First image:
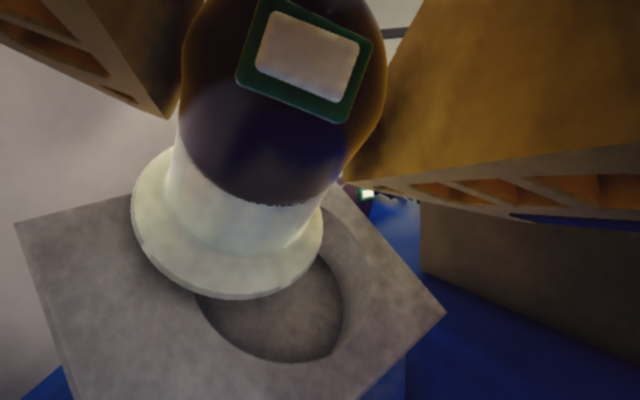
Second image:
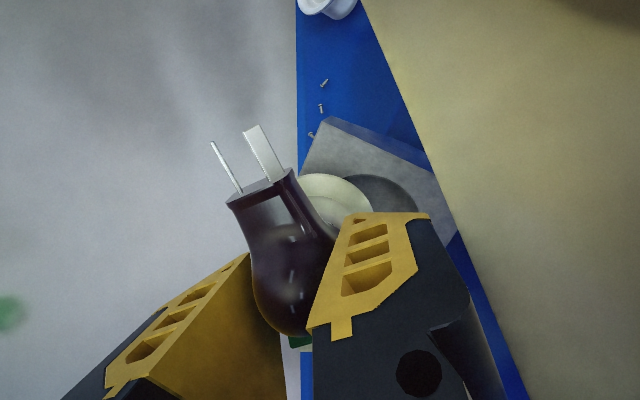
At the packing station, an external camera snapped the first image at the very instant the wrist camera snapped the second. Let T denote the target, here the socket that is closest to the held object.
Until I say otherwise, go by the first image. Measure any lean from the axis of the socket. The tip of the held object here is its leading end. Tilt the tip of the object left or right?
Right
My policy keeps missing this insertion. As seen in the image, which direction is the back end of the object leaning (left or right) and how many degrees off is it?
Right, 4.1 degrees
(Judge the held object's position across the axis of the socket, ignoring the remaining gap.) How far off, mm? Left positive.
18.1 mm
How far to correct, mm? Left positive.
-18.1 mm
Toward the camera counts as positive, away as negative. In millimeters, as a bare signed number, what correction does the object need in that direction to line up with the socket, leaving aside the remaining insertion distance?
6.8
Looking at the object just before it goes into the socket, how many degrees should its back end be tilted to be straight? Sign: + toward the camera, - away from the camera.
-3.8°
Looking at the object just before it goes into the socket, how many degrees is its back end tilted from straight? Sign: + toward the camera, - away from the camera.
+3.8°
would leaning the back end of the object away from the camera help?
yes
